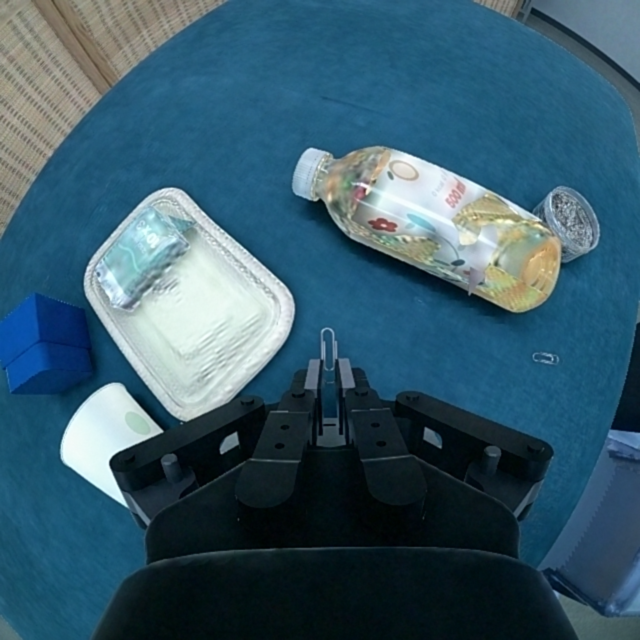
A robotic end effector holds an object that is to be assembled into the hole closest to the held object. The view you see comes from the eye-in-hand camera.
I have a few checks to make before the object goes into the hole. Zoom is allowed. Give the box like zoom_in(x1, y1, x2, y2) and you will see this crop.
zoom_in(240, 280, 400, 440)
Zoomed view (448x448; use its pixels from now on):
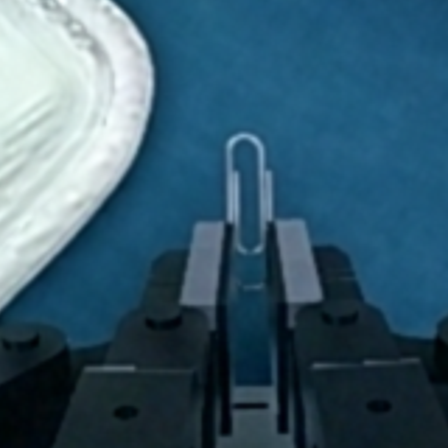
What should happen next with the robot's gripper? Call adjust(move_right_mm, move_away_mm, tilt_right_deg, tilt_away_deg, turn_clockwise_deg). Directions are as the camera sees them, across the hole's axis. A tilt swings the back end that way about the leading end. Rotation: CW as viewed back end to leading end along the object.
adjust(-1.6, 4.6, 0, -12, 1)
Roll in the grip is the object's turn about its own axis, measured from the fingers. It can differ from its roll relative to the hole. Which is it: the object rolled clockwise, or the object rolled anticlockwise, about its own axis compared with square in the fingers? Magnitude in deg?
Hard to tell from this view: somewhere between 13 degrees clockwise and 17 degrees anticlockwise. A closer look or another angle would help.
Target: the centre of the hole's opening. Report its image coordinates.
x=245, y=406
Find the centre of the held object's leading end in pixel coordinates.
x=251, y=291
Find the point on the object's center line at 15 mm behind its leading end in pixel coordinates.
x=249, y=209
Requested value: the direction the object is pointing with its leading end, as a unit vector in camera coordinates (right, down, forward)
[0.03, 1.00, -0.02]
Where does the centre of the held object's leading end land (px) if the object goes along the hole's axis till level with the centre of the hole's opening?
x=254, y=417
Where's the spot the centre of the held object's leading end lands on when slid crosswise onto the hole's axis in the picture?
x=242, y=281
